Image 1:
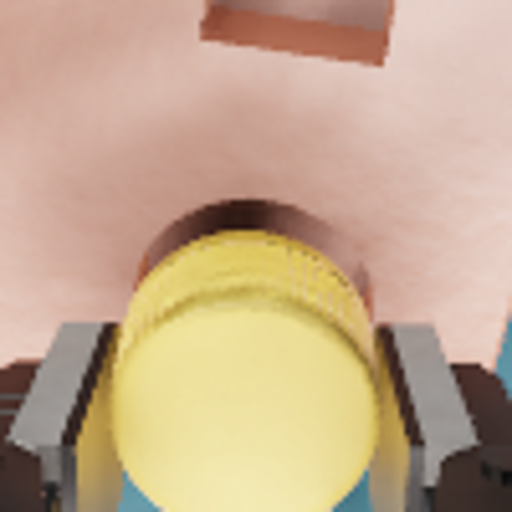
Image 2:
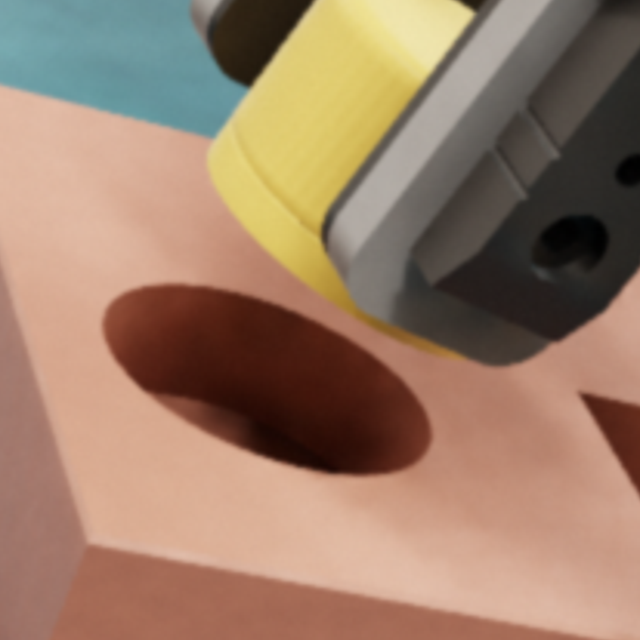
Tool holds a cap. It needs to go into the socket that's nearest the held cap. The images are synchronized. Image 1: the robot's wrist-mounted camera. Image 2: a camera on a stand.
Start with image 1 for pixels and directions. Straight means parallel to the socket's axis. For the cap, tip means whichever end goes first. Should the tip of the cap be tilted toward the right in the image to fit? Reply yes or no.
yes
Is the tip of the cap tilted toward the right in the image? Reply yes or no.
no
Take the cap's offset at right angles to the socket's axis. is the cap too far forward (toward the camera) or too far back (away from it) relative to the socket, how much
too far forward, 2.6 mm
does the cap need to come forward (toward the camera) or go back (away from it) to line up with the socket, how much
back, 2.6 mm
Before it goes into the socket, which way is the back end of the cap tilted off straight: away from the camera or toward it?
The back end is tilted 12° toward the camera.
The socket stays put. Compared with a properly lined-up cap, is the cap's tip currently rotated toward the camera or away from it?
The tip is rotated 12° away from the camera.
